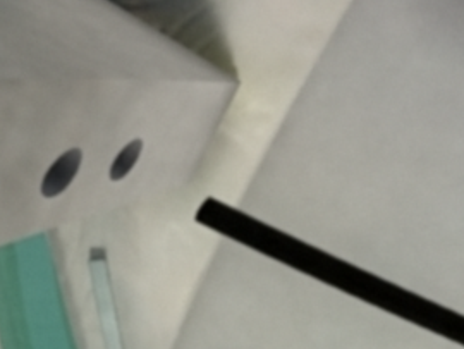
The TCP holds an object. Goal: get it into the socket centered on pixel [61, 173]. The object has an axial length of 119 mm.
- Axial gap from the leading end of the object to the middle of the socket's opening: 21.9 mm
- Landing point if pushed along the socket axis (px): (79, 128)

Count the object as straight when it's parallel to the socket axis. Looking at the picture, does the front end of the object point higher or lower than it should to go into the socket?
lower

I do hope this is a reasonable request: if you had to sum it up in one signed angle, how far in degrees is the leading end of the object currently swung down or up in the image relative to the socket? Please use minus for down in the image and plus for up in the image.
-6°
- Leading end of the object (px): (202, 209)

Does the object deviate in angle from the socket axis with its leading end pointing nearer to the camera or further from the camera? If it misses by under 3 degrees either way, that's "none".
none

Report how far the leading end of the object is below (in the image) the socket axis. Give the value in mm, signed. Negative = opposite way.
-6.6

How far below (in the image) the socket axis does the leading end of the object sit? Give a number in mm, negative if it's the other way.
-6.6

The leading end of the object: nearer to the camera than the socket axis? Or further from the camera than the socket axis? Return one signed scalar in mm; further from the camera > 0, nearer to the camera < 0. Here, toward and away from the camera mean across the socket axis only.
-3.0

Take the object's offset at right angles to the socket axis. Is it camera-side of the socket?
Yes.
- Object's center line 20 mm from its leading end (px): (337, 273)
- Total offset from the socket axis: 7.2 mm
